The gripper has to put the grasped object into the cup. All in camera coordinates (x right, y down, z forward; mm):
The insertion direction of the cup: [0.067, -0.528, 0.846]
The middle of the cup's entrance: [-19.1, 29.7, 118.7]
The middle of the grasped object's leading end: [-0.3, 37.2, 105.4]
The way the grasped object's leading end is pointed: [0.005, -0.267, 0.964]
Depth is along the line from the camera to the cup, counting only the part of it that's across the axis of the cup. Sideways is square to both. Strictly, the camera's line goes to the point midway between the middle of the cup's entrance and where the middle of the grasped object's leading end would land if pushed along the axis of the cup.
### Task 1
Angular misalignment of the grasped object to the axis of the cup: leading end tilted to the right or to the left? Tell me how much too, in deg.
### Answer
0.6 degrees left

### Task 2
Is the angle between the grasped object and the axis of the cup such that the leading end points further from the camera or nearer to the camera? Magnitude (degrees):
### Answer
16.8 degrees further

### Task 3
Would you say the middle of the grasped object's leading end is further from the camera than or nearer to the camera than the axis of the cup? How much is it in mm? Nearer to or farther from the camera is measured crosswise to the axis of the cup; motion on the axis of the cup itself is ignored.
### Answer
4 mm nearer

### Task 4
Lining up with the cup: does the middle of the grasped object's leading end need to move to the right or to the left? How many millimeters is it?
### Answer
19 mm left
